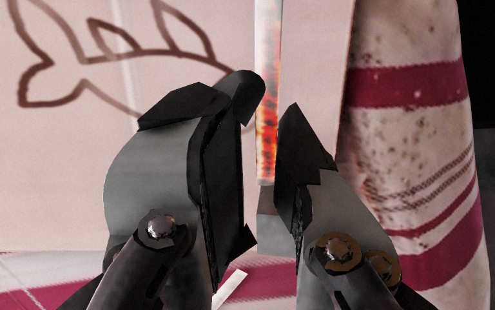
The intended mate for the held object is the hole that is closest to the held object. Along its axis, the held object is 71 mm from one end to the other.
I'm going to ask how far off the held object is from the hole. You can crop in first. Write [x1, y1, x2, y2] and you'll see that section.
[220, 120, 350, 250]
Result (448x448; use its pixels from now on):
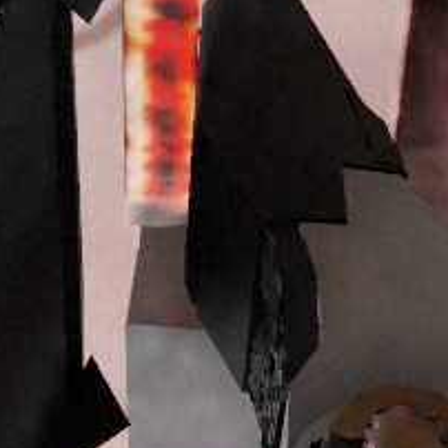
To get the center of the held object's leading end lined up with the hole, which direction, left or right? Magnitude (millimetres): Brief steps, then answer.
Leading end at (158, 223), hole at (229, 260)
Gap along the axis ≈ 7.6 mm
Pushed straight in, it lands at (158, 271)
Its miss has a component of 70.8 px left
Scale that way ≈ 9.91 px/mm
Offset = 70.8 / 9.91 = 7.1 mm
So: Right, 7.1 mm
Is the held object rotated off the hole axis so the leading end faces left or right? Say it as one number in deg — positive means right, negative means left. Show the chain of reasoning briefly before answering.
Leading end at (158, 223)
20 mm back along its center line: (160, 73)
If it were straight, that would be at (158, 75)
The difference has a component of 1.8 px right
At about 11.42 px/mm, that's 1.8 / 11.42 = 0.2 mm
Its tail end leans asin(0.2 / 20) = 1° that way, so its leading end points left
So: -1
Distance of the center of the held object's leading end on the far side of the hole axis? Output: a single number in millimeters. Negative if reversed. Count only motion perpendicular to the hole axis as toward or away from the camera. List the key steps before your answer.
Leading end at (158, 223), hole at (229, 260)
Gap along the axis ≈ 7.6 mm
Pushed straight in, it lands at (158, 271)
Its miss has a component of 13.6 px to the near side
Scale that way ≈ 7.84 px/mm
Offset = 13.6 / 7.84 = 1.7 mm
So: -1.7
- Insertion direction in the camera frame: [0.03, 0.69, 0.72]
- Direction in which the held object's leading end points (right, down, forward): [0.02, 0.70, 0.71]
